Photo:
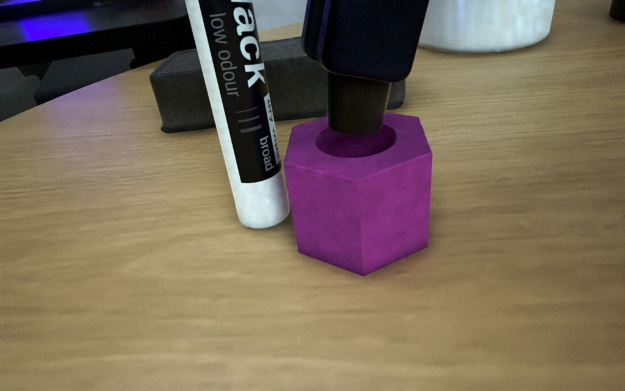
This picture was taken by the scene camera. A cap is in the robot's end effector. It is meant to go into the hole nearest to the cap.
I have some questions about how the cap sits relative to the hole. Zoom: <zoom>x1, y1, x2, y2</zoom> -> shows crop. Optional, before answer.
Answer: <zoom>270, 20, 440, 190</zoom>
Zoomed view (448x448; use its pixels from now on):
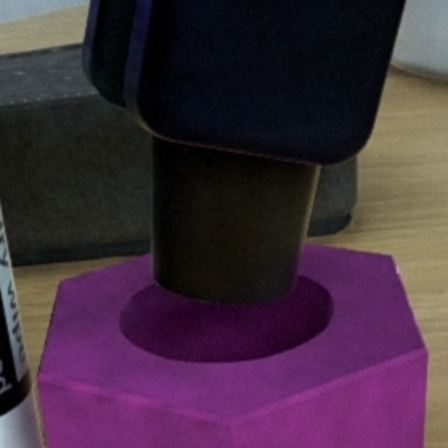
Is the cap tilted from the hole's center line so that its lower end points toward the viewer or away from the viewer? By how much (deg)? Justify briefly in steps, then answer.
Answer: Lower end at (223, 281)
10 mm back along its center line: (232, 186)
If it were straight, that would be at (217, 189)
The difference has a component of 3.8 px away from the viewer
At about 3.54 px/mm, that's 3.8 / 3.54 = 1.1 mm
Its top leans asin(1.1 / 10) = 6° that way, so its lower end points toward the viewer
Answer: toward, 6 degrees
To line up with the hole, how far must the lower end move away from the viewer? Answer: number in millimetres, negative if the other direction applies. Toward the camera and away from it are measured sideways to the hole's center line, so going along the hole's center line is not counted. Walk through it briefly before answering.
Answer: Lower end at (223, 281), hole at (225, 310)
Gap along the axis ≈ 3.2 mm
Pushed straight in, it lands at (224, 309)
Its miss has a component of 1.8 px away from the viewer
Scale that way ≈ 4.19 px/mm
Offset = 1.8 / 4.19 = 0.4 mm
Answer: -0.4
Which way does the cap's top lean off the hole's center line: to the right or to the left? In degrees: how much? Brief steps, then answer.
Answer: Lower end at (223, 281)
10 mm back along its center line: (232, 186)
If it were straight, that would be at (217, 189)
The difference has a component of 15.1 px to the right
At about 9.99 px/mm, that's 15.1 / 9.99 = 1.5 mm
Its top leans asin(1.5 / 10) = 9° that way, so its lower end points to the left
Answer: right, 9 degrees
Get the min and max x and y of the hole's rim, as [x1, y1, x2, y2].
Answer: [119, 265, 333, 363]
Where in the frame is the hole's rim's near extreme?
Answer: (228, 363)
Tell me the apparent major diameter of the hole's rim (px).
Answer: 215 px
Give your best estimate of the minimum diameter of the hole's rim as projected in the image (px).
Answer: 96 px
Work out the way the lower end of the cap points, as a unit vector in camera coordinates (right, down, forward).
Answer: [-0.05, 0.88, 0.47]
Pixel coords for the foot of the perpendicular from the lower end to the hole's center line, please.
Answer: (223, 283)
